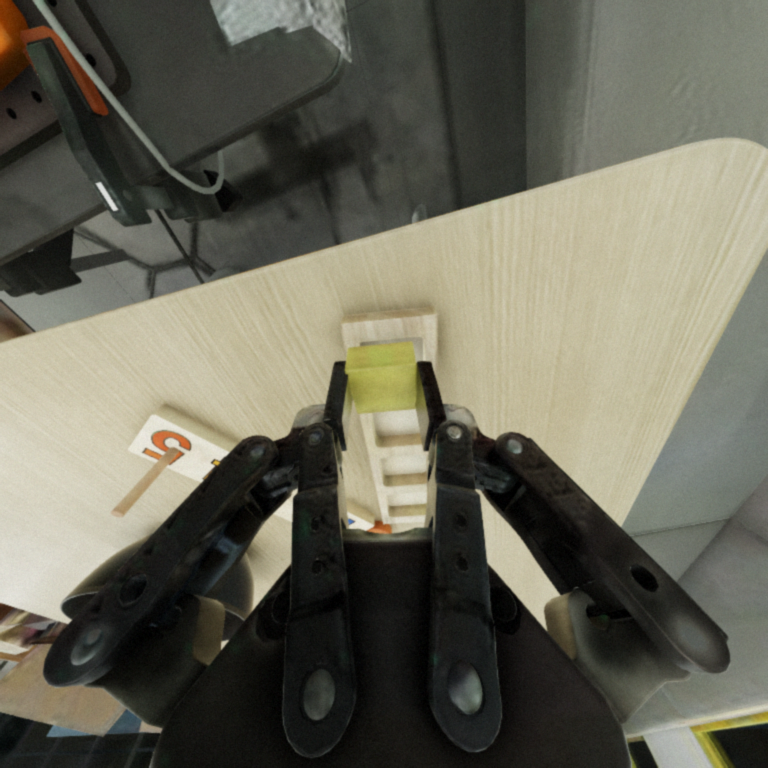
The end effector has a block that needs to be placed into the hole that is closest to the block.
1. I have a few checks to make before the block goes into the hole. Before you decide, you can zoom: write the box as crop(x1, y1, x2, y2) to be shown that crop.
crop(290, 230, 490, 430)
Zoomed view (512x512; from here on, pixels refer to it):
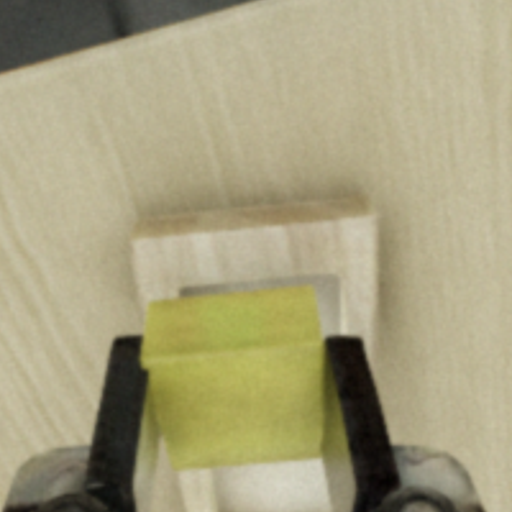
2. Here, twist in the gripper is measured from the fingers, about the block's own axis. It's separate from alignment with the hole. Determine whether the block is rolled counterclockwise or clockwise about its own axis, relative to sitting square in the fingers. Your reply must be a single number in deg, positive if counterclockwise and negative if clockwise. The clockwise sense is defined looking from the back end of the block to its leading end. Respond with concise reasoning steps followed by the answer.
Across its leading end, its midline runs from [162, 359] to [316, 344]
Square in the fingers, that would run from [161, 352] to [316, 351]
So it's rolled about 7° counterclockwise
Final answer: 7
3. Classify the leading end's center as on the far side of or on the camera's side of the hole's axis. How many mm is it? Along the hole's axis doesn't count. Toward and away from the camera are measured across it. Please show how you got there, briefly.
Leading end at [239, 352], hole at [264, 354]
Gap along the axis ≈ 21.8 mm
Pushed straight in, it lands at [238, 302]
Its miss has a component of 52.7 px towards the camera
Scale that way ≈ 3.76 px/mm
Offset = 52.7 / 3.76 = 14.0 mm
Final answer: Camera's side, 14.0 mm
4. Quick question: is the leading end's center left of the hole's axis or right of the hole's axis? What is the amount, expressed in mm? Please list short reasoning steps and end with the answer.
Leading end at [239, 352], hole at [264, 354]
Gap along the axis ≈ 21.8 mm
Pushed straight in, it lands at [238, 302]
Its miss has a component of 23.7 px left
Scale that way ≈ 4.28 px/mm
Offset = 23.7 / 4.28 = 5.5 mm
Final answer: Left, 5.5 mm
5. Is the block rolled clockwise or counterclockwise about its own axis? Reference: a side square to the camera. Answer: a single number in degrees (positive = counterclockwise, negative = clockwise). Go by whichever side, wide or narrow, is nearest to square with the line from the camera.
6
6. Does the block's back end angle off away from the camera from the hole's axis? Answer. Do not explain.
Yes
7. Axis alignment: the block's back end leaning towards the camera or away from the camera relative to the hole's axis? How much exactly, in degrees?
Away, 10°
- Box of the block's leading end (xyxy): [146, 281, 319, 411]
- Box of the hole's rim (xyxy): [169, 271, 348, 425]
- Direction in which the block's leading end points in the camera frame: [-0.02, -0.71, 0.71]
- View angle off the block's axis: 41°
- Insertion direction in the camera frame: [-0.01, -0.57, 0.82]
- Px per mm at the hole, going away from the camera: 3.6
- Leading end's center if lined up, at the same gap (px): [268, 407]
